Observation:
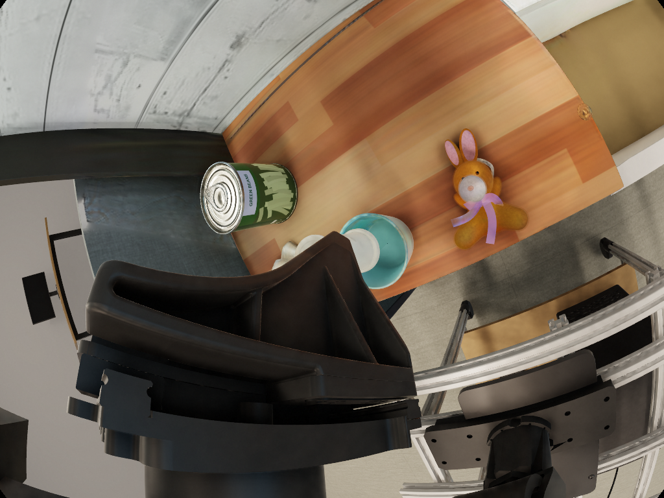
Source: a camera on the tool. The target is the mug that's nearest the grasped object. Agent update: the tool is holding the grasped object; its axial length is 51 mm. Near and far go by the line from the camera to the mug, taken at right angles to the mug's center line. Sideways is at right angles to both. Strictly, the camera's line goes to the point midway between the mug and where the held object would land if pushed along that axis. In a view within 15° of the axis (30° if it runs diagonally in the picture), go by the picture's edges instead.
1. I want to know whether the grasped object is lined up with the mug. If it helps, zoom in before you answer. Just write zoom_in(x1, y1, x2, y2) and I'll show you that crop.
zoom_in(280, 170, 430, 320)
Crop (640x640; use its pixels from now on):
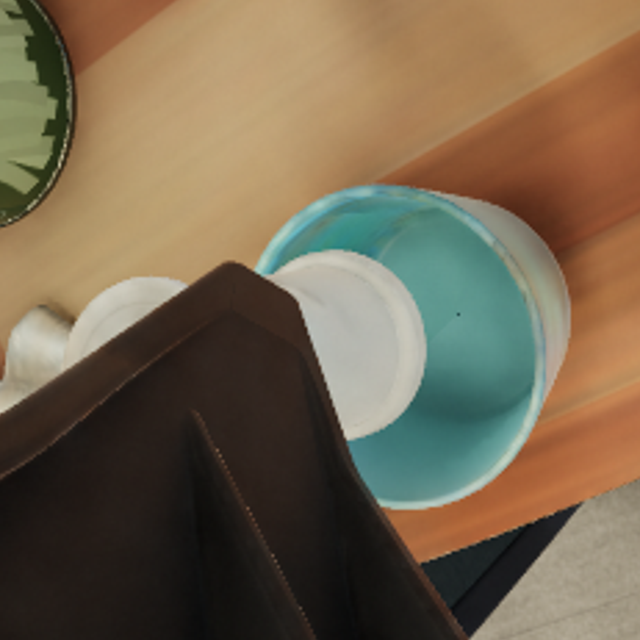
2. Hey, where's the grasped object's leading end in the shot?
x=342, y=343
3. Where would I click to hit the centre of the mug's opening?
x=384, y=351
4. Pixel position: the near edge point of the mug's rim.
x=517, y=286
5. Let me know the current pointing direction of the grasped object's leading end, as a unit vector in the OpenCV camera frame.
[0.54, -0.13, 0.83]
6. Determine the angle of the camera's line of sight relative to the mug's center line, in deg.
27
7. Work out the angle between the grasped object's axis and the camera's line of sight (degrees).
28
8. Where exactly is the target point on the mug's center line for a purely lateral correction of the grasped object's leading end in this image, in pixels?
x=326, y=381
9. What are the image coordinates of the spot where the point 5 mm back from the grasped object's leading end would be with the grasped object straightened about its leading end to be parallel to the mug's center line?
x=327, y=350
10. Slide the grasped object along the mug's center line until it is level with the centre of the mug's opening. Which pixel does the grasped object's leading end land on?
x=399, y=316
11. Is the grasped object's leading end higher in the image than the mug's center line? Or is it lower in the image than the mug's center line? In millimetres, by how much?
4.4 mm higher
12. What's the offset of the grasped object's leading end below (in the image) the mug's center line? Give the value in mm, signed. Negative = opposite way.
-4.4
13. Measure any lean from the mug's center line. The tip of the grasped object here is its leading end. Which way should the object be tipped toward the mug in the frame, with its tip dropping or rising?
rising
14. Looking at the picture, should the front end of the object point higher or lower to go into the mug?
higher
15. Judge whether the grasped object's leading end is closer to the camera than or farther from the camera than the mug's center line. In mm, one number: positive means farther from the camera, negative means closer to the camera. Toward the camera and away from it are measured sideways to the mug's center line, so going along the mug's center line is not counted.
-5.6
